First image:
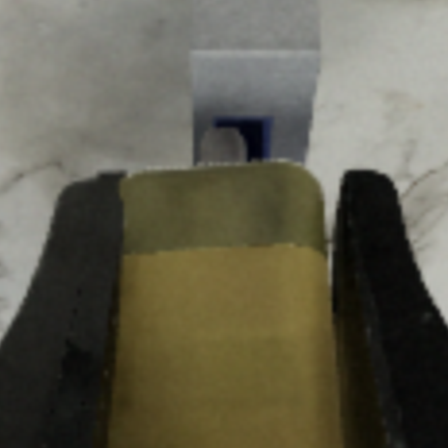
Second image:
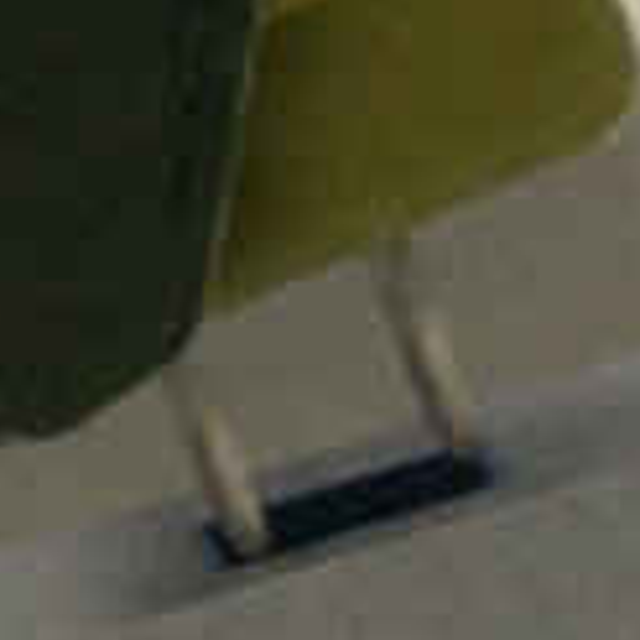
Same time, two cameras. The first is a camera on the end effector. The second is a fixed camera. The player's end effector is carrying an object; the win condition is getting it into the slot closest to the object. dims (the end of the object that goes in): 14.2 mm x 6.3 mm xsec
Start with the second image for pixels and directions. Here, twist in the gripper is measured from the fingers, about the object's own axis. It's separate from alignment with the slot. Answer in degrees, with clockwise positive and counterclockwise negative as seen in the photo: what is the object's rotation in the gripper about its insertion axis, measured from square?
-6°
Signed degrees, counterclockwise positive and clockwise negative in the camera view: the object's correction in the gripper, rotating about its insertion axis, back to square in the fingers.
-6°
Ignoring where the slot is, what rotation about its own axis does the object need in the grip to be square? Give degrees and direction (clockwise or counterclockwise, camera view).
6° clockwise
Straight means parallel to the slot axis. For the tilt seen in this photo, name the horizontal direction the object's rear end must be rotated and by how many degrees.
Right, 5°
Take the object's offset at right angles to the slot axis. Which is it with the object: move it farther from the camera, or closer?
Move it farther from the camera, 2.1 mm.
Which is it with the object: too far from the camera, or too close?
Too close to the camera, 2.1 mm.
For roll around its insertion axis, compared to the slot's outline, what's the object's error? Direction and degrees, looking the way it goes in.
Counterclockwise 7°
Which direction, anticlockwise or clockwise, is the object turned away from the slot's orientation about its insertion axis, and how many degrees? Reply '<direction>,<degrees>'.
anticlockwise,7
